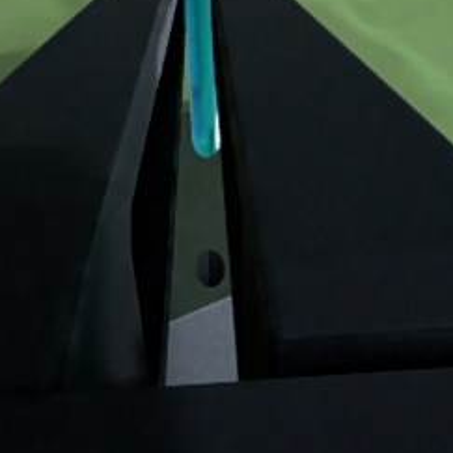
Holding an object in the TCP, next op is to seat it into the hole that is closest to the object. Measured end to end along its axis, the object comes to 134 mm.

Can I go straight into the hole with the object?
No. Tilt the object's rear end 13° away from the camera, pivoting on its leading end. Move the object 1.8 mm towards the camera. Then push it straight in.
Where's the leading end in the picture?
(205, 143)
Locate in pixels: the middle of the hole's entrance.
(210, 268)
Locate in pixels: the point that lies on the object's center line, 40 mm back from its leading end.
(200, 18)
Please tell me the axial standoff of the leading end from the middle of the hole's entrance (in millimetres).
32.7 mm
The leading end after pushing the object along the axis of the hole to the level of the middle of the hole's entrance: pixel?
(209, 260)
